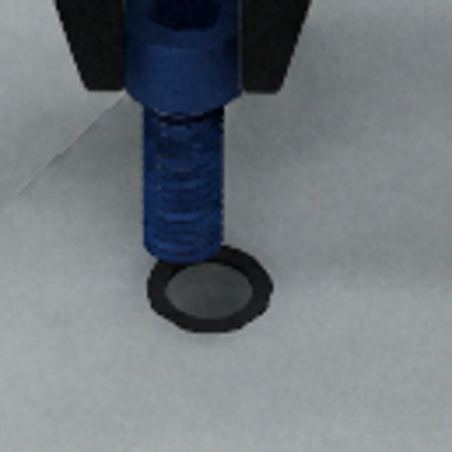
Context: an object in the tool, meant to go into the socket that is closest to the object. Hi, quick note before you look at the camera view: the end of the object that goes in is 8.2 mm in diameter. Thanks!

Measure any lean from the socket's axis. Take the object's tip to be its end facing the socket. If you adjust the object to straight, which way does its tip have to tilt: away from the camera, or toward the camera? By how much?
Away from the camera, 8 degrees
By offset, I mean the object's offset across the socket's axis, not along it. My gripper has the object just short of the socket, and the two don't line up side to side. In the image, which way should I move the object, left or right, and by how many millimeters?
Right, 2.7 mm
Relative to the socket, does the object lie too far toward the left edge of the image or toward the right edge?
It lies too far toward the left edge.
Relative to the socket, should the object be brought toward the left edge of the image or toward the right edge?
It should be brought toward the right edge.
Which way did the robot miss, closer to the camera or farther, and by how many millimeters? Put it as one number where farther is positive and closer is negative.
+5.1 mm
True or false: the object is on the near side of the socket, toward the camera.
False
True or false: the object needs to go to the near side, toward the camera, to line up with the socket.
True
